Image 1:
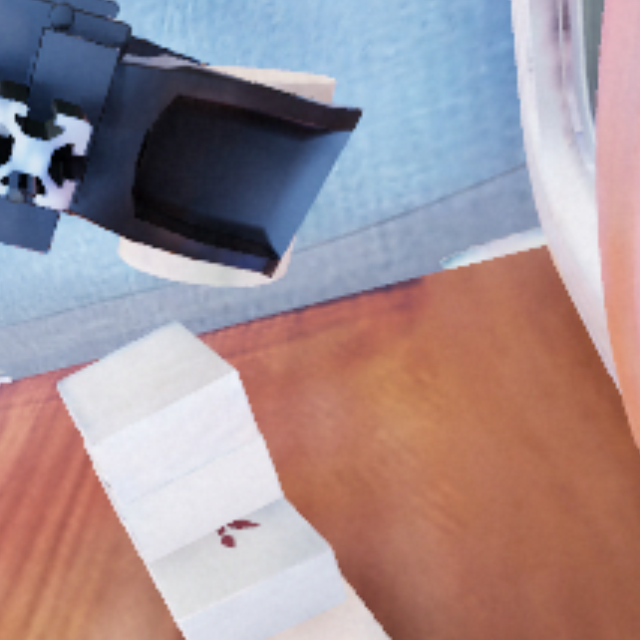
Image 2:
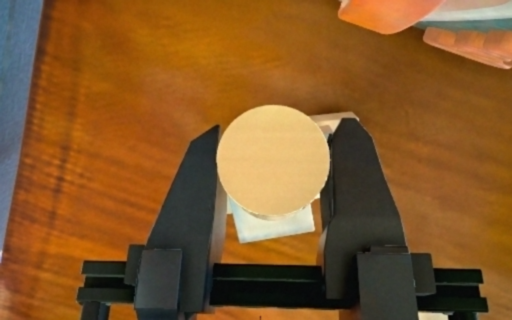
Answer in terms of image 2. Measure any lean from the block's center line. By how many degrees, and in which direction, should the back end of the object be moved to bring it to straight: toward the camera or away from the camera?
29°, away from the camera

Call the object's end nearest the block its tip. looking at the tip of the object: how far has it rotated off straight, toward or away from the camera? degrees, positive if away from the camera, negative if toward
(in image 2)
+29°

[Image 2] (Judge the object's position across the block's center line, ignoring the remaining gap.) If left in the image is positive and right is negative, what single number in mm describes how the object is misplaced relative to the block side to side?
-1 mm

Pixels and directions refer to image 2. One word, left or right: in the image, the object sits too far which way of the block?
right

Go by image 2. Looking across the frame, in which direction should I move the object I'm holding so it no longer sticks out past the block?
To the left.

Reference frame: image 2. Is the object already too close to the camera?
Yes

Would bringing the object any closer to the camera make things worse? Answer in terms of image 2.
Yes

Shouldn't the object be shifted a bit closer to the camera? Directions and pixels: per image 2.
No
